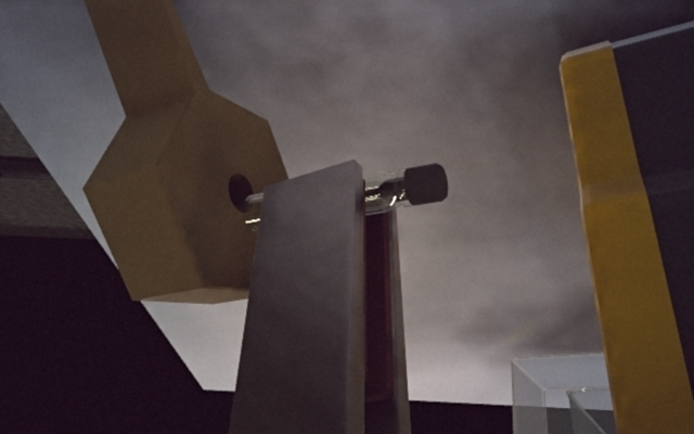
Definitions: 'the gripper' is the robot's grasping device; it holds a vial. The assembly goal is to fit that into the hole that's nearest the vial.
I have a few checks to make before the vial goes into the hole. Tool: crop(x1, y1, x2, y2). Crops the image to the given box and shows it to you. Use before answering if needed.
crop(180, 140, 320, 280)
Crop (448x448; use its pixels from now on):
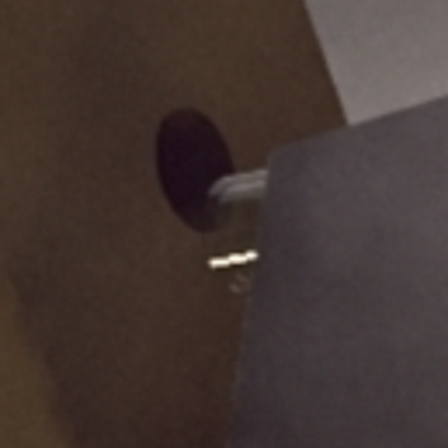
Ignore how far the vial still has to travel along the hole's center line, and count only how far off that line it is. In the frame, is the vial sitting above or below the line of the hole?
Below
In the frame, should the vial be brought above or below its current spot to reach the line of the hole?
Above
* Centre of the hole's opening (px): (196, 170)
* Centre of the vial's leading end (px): (233, 236)
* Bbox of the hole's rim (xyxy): [155, 107, 236, 233]
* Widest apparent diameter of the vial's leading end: 118 px
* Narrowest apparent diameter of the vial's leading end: 71 px
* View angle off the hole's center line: 55°
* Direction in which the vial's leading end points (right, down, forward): [-0.88, 0.13, 0.46]
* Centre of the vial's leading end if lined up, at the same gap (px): (219, 164)
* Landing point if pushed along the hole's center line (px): (210, 241)
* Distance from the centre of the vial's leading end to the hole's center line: 5 mm
